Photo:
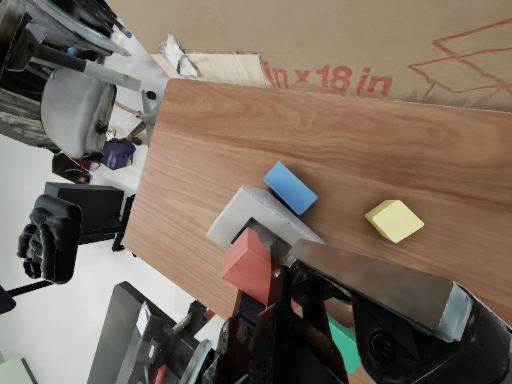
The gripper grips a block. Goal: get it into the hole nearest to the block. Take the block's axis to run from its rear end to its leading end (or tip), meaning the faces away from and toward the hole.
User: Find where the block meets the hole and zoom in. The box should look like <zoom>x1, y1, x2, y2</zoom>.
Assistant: <zoom>170, 180, 320, 330</zoom>
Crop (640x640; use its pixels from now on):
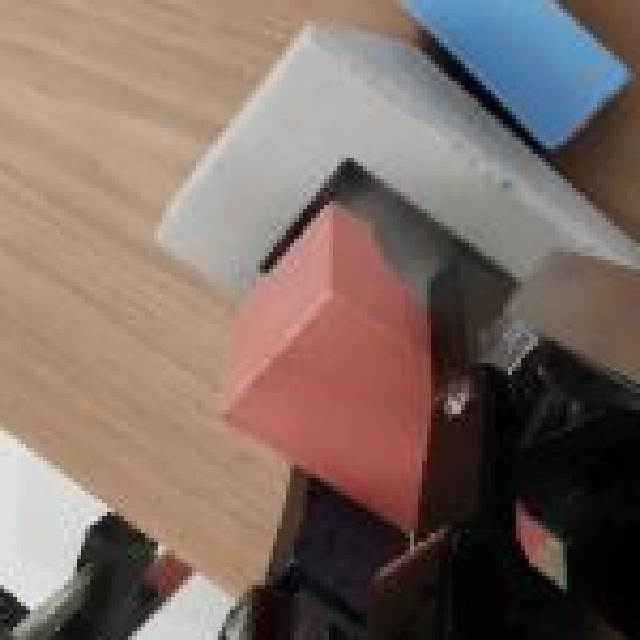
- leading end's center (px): [404, 333]
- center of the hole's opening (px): [416, 292]
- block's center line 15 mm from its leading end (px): [411, 387]
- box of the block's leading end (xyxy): [239, 196, 561, 453]
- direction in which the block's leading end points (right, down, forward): [-0.04, -0.26, 0.96]
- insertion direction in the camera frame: [-0.08, -0.18, 0.98]
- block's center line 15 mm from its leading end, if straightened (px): [415, 380]
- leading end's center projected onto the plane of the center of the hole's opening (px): [399, 311]

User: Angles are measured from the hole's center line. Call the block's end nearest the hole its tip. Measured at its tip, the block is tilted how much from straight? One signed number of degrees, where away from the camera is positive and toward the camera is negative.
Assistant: -4.1°

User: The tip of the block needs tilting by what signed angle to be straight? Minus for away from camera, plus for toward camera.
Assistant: -4.1°

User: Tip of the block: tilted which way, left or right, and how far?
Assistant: 3.6° to the right

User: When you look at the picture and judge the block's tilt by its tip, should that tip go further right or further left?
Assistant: The tip should go further left.

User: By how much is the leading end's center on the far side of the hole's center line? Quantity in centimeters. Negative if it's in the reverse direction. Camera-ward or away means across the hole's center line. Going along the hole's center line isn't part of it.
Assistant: 0.32

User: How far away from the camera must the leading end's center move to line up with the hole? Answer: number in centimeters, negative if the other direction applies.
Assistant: -0.32

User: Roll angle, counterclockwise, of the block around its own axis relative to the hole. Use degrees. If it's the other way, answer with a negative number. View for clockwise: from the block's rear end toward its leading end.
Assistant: -0.6

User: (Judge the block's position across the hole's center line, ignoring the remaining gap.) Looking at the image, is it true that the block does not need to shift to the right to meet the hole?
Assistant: No

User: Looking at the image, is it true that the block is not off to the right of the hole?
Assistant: Yes
